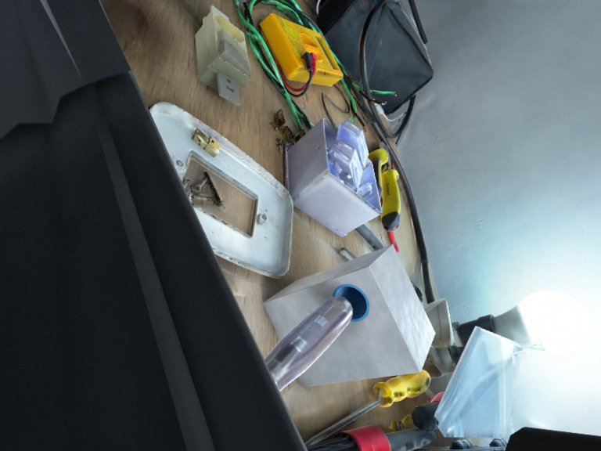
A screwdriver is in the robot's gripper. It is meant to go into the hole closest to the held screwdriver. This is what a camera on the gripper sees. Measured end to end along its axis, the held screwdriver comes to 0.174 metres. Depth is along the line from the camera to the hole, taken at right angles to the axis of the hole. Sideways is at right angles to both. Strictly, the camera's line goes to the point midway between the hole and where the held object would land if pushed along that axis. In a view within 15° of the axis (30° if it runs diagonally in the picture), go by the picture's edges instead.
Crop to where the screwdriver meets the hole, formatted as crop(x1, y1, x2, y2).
crop(280, 230, 410, 360)
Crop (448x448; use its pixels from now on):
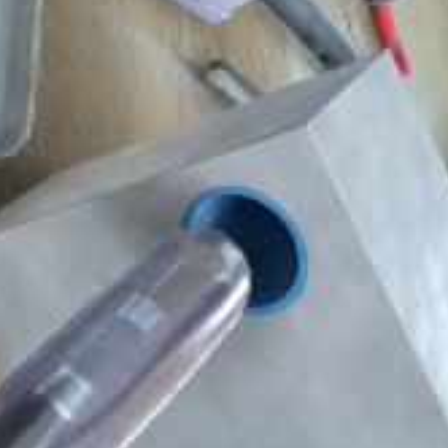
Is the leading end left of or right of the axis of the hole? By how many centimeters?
0.17 cm left
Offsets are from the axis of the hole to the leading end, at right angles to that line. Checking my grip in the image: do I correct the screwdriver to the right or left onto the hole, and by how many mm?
Right, 1.7 mm
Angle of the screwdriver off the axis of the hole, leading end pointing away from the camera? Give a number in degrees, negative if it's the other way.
0.9
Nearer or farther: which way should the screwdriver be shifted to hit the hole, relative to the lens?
Nearer
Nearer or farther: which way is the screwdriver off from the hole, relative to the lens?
Farther
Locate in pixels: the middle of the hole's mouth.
(241, 251)
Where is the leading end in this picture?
(211, 266)
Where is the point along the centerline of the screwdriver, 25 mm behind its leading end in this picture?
(139, 337)
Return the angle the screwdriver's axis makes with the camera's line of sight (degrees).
35.3
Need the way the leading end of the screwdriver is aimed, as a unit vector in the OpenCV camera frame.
[0.52, -0.20, 0.83]
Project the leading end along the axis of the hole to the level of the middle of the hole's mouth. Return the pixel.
(220, 257)
